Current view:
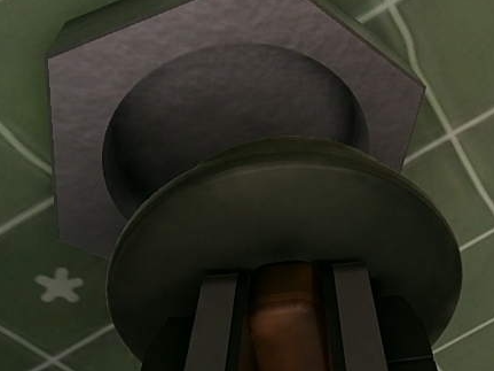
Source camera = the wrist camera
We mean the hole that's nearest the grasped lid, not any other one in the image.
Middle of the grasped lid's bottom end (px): (290, 243)
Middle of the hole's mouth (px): (243, 164)
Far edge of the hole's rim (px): (259, 257)
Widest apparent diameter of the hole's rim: 268 px
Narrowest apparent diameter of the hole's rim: 217 px
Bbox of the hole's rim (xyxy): [102, 42, 369, 260]
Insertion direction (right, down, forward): [-0.23, -0.48, 0.85]
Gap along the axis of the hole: 27.0 mm
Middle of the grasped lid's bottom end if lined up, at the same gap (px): (253, 247)
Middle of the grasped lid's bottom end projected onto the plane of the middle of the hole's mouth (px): (274, 162)
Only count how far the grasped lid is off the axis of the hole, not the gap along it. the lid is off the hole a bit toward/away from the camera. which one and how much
away, 0.9 mm
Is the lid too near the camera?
No
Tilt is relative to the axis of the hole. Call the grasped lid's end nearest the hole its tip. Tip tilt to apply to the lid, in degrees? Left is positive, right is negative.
+7°
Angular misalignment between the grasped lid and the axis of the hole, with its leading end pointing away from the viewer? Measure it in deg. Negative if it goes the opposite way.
1
